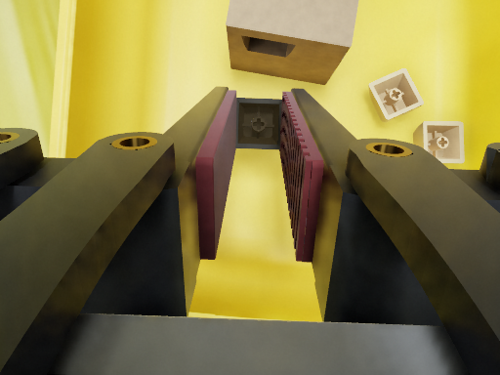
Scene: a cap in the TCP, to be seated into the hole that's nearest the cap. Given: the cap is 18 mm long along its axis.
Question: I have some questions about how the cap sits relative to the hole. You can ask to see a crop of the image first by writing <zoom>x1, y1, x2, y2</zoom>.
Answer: <zoom>160, 0, 350, 190</zoom>
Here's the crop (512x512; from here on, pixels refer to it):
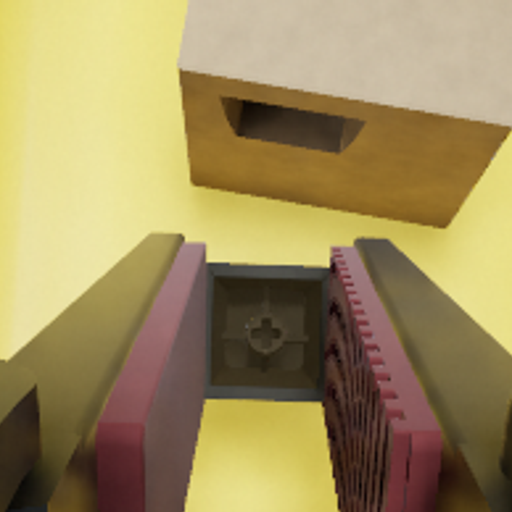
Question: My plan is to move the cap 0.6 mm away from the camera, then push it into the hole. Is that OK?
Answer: Not yet. Tilt the cap's rear end 8° left and 5° towards the camera, pivoting on its leading end. Then make that move, and push it straight in.
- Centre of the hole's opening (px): x=290, y=127
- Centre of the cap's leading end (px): x=267, y=270
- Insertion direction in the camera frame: [0.17, -0.98, 0.05]
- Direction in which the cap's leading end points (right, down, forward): [0.03, -1.00, -0.03]
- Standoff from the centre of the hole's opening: 20.6 mm
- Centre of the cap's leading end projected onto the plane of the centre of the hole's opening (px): x=292, y=125
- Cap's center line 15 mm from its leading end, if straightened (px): x=248, y=377
